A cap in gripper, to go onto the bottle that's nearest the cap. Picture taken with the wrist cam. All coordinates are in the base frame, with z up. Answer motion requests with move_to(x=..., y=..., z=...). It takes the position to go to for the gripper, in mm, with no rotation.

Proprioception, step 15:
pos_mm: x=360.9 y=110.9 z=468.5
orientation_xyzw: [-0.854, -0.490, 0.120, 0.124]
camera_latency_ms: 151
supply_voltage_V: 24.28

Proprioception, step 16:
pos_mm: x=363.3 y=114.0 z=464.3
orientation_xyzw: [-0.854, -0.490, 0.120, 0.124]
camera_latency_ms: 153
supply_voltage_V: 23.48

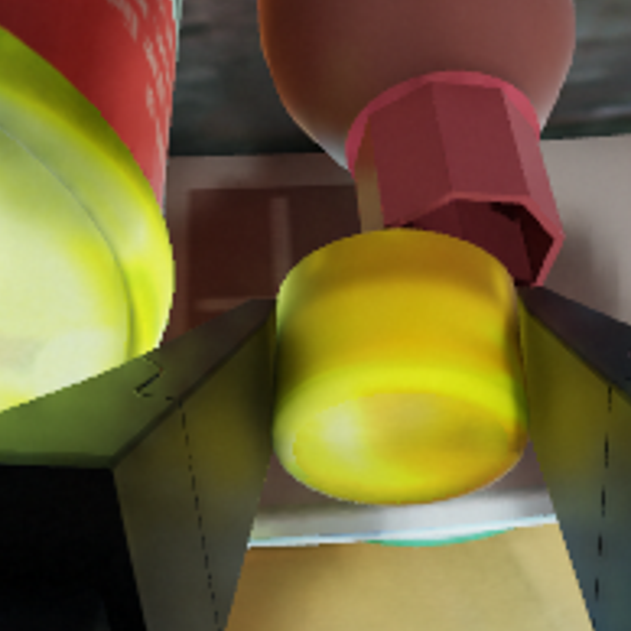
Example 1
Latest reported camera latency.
153 ms
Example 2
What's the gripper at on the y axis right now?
114.0
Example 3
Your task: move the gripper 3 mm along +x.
move_to(x=366.3, y=114.0, z=464.3)
